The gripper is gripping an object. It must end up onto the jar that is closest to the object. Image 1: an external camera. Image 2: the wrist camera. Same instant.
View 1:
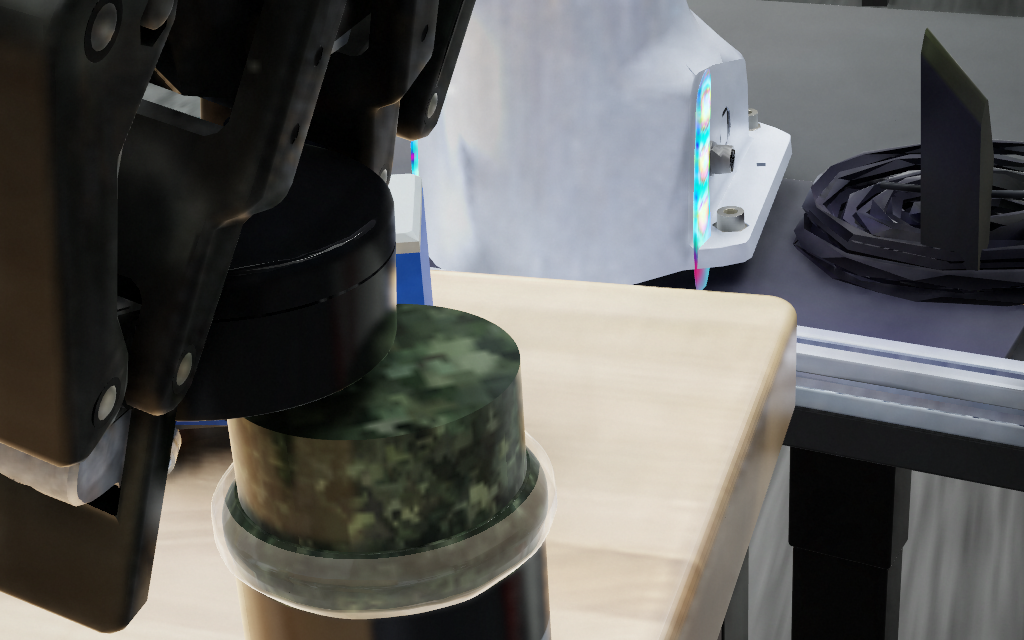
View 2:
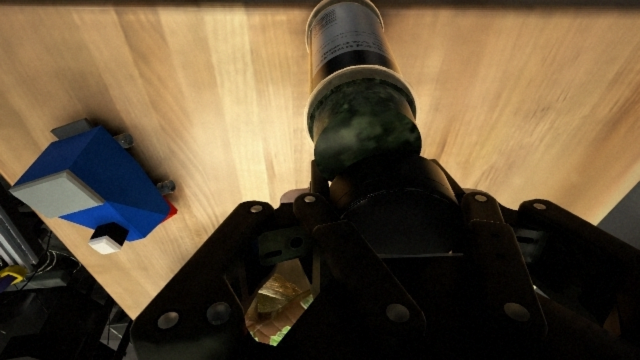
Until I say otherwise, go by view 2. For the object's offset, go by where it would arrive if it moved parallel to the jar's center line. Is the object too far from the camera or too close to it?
Too far from the camera, by 20.6 mm.
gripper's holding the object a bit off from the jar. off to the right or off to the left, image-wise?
to the right
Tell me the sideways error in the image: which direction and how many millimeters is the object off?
Right, 3.3 mm
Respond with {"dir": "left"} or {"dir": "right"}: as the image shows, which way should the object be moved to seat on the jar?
{"dir": "left"}
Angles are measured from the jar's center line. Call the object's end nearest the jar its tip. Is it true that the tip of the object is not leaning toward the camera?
Yes
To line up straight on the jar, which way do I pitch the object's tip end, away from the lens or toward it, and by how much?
Toward the lens, 4°
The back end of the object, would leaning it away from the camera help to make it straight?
Yes
